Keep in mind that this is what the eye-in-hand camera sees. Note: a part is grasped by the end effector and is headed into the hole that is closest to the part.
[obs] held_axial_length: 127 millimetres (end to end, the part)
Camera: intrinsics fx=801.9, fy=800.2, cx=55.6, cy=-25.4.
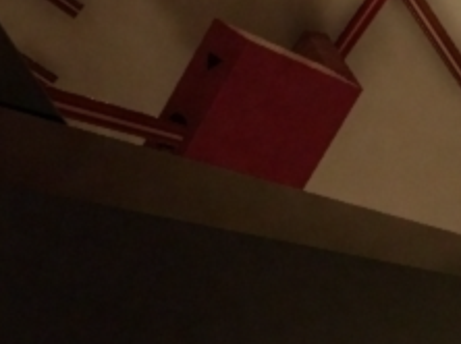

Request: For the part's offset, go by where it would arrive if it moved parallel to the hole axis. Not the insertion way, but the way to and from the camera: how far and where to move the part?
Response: 5.1 mm farther from the camera
